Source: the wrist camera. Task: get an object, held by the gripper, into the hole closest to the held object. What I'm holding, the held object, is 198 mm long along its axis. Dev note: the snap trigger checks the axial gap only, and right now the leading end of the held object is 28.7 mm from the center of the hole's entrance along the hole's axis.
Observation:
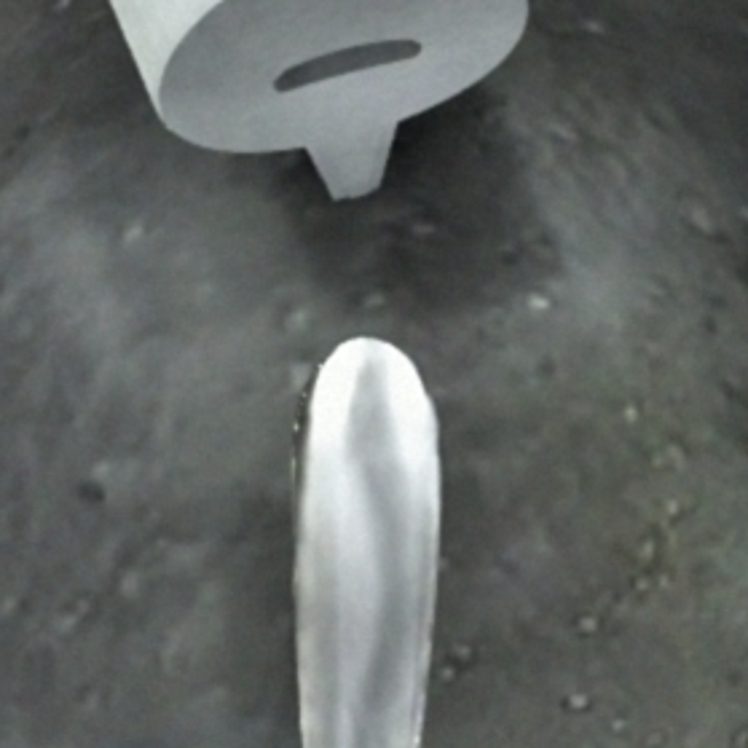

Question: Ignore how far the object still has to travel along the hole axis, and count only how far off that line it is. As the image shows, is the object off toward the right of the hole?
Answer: No
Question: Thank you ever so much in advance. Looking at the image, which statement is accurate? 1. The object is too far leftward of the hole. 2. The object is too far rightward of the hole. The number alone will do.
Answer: 1
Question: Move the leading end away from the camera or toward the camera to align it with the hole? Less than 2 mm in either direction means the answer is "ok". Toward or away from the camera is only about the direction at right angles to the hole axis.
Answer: away
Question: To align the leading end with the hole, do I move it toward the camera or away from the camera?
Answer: away
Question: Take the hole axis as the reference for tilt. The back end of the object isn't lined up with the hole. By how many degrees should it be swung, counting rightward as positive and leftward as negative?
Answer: +20°
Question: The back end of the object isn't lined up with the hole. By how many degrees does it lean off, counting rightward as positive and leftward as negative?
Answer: -20°
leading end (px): x=366, y=340
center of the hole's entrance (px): x=347, y=61
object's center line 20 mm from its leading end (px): x=363, y=575
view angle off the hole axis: 57°
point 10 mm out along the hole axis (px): x=385, y=139
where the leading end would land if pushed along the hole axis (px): x=254, y=74
